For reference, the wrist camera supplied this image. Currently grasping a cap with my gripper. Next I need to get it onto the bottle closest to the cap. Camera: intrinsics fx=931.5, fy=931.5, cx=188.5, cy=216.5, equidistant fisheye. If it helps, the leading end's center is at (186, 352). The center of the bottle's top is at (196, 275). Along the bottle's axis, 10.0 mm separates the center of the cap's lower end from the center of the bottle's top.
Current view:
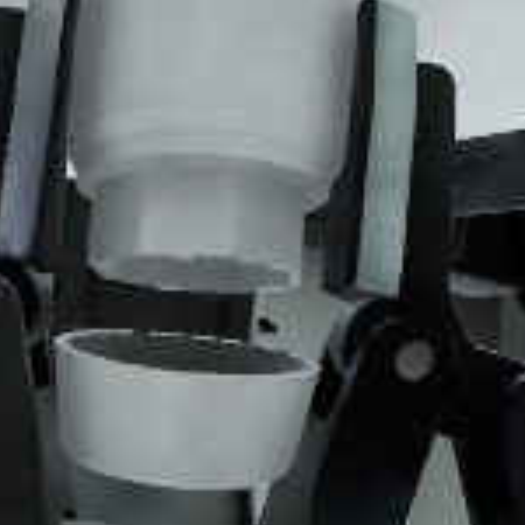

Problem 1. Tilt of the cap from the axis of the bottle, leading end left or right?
right

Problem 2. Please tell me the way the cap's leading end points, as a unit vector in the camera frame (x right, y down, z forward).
[0.10, -1.00, 0.00]

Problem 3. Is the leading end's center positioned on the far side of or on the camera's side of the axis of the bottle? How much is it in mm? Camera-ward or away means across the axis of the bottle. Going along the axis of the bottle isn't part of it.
Unclear from this view: somewhere between 5 mm to the camera's side and 7 mm to the far side. A closer look or another angle would help.

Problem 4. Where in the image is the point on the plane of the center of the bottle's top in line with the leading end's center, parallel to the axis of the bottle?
(191, 272)

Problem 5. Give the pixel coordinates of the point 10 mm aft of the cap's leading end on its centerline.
(178, 430)

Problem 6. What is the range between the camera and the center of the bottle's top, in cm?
11.8 cm

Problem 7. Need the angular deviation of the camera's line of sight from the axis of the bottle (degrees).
80 degrees

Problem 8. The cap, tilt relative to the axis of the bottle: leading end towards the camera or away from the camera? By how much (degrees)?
towards, 13 degrees
